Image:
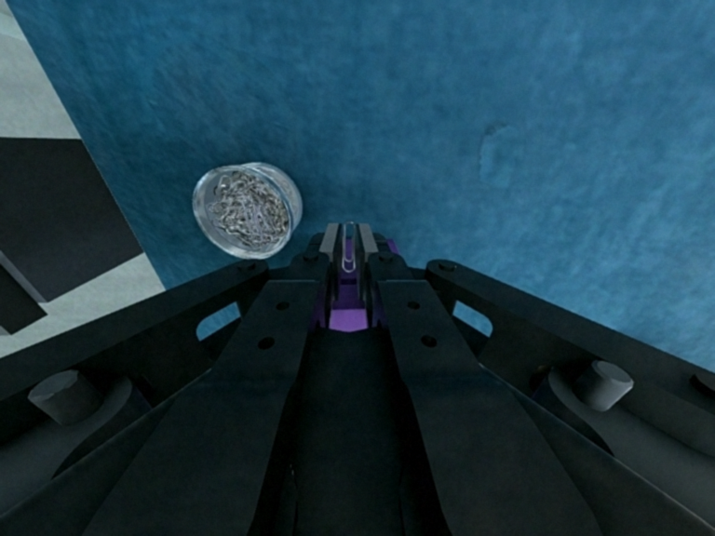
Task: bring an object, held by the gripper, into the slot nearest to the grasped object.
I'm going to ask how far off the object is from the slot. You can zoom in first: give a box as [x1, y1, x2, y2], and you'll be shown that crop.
[290, 210, 390, 310]
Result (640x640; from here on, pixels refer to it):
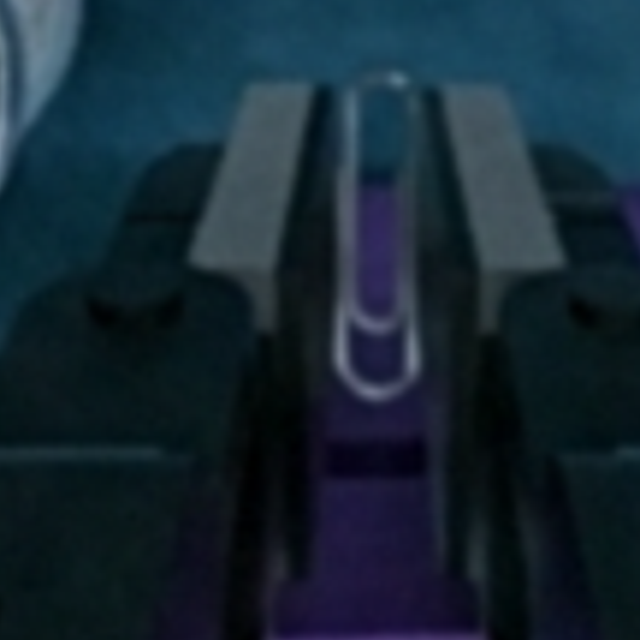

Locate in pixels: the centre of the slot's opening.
(357, 458)

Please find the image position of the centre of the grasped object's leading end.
(376, 397)

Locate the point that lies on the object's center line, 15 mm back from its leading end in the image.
(377, 235)

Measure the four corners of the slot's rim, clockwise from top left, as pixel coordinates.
(289, 440), (427, 438), (429, 477), (284, 479)

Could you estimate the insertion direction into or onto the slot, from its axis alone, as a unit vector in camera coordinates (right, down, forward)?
[0.00, 0.87, 0.50]

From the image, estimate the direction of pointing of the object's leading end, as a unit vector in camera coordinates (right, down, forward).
[-0.02, 0.93, 0.36]

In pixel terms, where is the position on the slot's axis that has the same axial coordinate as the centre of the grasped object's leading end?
(355, 399)

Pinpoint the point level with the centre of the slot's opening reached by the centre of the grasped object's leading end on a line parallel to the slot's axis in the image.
(377, 456)

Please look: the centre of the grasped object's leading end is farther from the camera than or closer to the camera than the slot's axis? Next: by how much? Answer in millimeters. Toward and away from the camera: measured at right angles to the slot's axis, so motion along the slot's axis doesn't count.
0.2 mm farther

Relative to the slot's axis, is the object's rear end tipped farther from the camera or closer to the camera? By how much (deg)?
9° farther

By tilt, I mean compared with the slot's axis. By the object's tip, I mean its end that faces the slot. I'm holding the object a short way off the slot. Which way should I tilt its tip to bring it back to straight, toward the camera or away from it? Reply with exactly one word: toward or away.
away

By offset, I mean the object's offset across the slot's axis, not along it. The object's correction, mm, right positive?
-1.9 mm

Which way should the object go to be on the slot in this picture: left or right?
left

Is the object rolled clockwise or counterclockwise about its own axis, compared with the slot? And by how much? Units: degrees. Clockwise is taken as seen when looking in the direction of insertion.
Unclear from this view: probably between 35° clockwise and 4° clockwise. A closer look or another angle would help.

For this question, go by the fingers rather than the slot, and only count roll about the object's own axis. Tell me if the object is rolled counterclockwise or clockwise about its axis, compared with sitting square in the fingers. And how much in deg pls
Hard to tell from this view: somewhere between 29° clockwise and 1° counterclockwise. I'd look again from closer, or from another side.

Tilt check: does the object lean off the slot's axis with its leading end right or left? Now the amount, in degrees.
1° left

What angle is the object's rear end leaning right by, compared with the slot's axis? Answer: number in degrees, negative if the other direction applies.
1
